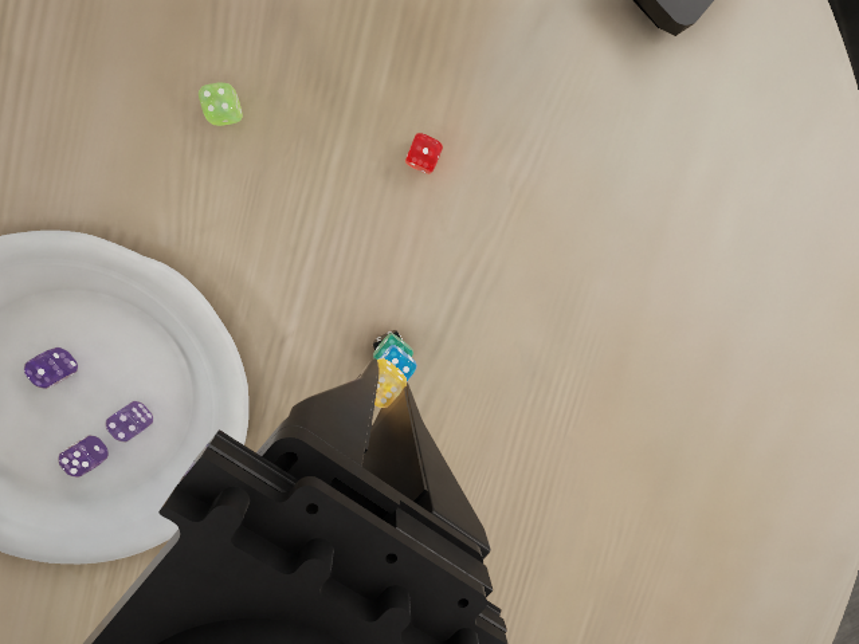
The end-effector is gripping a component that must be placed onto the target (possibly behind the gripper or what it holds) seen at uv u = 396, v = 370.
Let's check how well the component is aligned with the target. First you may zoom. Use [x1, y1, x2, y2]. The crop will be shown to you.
[300, 300, 440, 440]
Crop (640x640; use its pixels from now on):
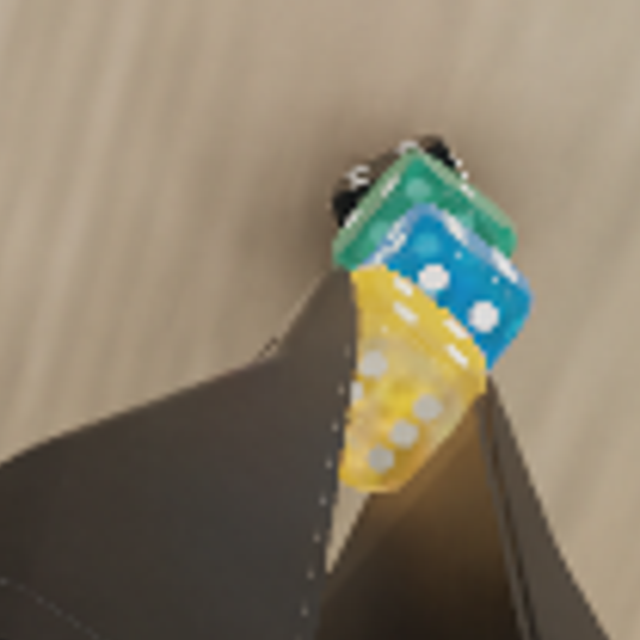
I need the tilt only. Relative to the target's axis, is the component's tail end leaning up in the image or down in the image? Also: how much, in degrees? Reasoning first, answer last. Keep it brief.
Leading end at [376, 347]
10 mm back along its center line: [376, 392]
If it were straight, that would be at [379, 378]
The difference has a component of 14.1 px down in the image
At about 11.44 px/mm, that's 14.1 / 11.44 = 1.2 mm
Its tail end leans asin(1.2 / 10) = 7° that way, so its leading end points up in the image
=> 7 degrees down
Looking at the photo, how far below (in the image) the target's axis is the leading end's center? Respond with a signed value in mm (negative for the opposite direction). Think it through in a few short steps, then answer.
Leading end at [376, 347], target at [438, 321]
Gap along the axis ≈ 8.0 mm
Pushed straight on, it lands at [374, 324]
Its miss has a component of 1.3 px down in the image
Scale that way ≈ 10.48 px/mm
Offset = 1.3 / 10.48 = 0.1 mm
=> 0.1
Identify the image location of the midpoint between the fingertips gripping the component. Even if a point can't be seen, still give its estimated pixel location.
[378, 379]
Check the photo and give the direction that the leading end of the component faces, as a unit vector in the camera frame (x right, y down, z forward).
[-0.09, -0.27, 0.96]
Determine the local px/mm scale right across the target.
10.8
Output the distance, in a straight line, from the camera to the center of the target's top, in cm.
20.5 cm
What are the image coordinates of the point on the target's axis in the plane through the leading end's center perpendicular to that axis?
[443, 344]
